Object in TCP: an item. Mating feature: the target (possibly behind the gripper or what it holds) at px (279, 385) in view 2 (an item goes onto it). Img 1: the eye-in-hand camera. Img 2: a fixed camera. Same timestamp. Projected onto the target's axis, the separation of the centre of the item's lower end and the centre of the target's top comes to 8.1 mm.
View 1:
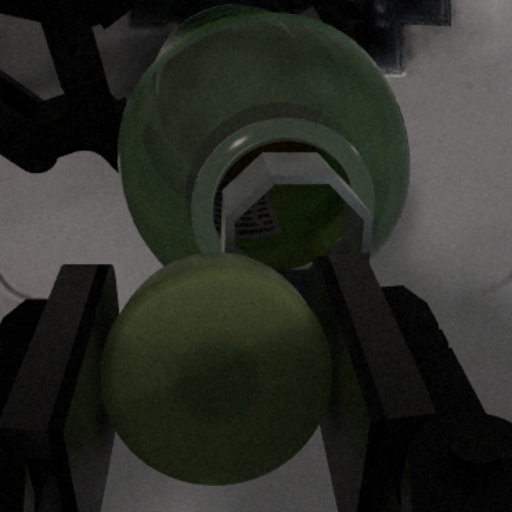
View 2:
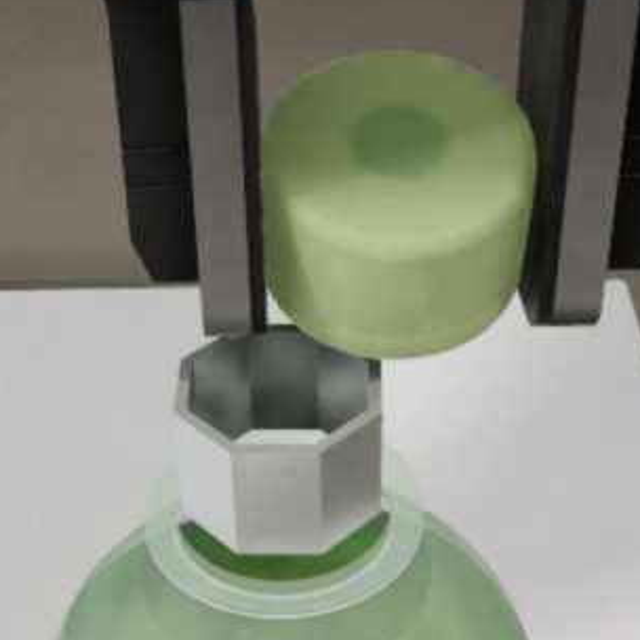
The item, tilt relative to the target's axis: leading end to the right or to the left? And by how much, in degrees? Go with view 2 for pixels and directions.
1° left

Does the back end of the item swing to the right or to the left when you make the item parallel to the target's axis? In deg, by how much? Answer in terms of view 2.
1° left

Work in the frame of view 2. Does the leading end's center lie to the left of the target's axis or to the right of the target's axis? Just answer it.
Right

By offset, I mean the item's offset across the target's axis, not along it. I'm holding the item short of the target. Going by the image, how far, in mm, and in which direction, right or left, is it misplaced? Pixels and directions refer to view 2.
12.4 mm, right

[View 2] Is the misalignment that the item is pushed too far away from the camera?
Yes

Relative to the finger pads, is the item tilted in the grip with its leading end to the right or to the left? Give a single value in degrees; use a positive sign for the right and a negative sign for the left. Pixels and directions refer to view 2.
0

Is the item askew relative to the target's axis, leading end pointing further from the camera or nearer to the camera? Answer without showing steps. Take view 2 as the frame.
Further

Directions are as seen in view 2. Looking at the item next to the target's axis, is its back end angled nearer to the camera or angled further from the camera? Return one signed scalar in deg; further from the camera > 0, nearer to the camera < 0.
-17
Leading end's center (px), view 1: [215, 351]
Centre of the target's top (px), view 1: [298, 246]
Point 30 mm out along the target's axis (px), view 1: [334, 340]
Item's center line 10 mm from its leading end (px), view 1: [216, 367]
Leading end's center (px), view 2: [390, 253]
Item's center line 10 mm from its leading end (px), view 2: [395, 193]
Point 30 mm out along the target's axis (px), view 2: [269, 141]
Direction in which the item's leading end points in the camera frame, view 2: [0.01, 0.57, 0.83]
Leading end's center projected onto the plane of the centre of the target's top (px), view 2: [389, 312]
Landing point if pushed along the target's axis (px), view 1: [214, 326]

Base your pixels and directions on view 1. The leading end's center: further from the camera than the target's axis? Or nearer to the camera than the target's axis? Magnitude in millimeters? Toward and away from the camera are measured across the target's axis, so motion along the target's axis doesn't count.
10.5 mm further

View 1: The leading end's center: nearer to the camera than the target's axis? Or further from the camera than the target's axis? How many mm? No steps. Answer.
10.5 mm further
